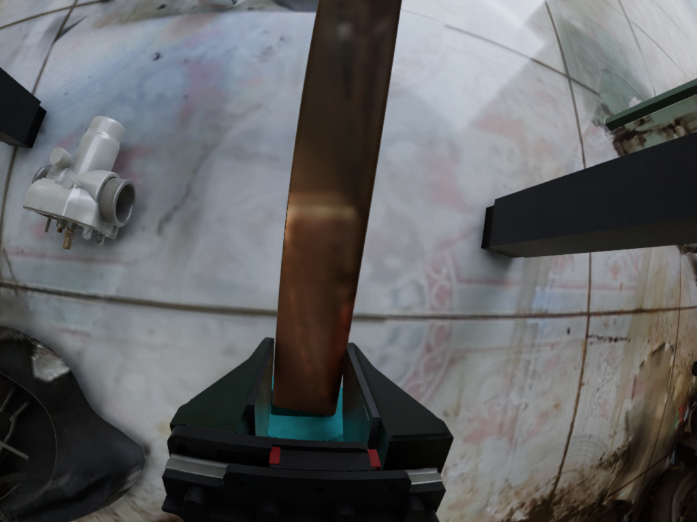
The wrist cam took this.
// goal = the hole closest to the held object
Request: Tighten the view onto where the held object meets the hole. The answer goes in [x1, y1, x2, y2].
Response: [160, 222, 460, 522]
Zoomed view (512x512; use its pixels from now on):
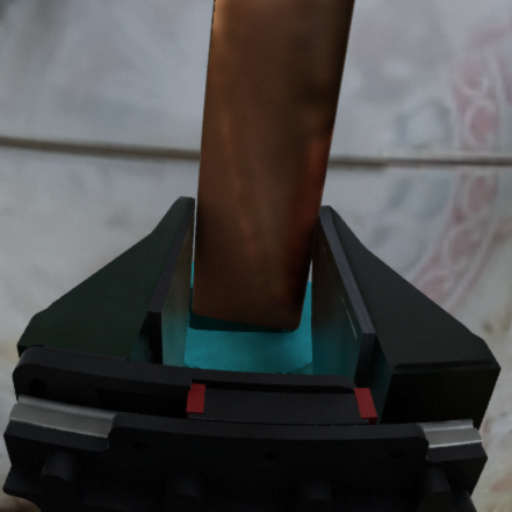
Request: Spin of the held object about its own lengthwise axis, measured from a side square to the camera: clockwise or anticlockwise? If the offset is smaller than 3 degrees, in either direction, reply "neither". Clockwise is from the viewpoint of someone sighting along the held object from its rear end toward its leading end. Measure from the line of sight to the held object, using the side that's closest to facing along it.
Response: clockwise
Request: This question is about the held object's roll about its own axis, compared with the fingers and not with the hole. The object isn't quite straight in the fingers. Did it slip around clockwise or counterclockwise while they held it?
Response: It slipped around clockwise, 7 degrees.
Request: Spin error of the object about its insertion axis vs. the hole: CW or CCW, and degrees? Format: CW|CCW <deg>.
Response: CW 10
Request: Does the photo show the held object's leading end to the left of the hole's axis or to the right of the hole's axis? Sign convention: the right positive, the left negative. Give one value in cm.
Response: 0.27
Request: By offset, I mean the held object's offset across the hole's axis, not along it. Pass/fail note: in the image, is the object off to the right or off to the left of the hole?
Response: Off to the right
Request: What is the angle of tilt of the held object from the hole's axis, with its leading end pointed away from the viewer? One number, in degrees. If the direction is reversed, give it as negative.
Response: 1
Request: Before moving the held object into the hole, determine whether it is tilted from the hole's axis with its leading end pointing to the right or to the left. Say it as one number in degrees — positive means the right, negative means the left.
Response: 0
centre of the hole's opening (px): (240, 309)
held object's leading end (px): (248, 302)
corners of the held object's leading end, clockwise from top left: (203, 274), (303, 289), (299, 331), (190, 313)
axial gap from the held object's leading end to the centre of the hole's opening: 0.32 cm
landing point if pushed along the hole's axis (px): (248, 309)
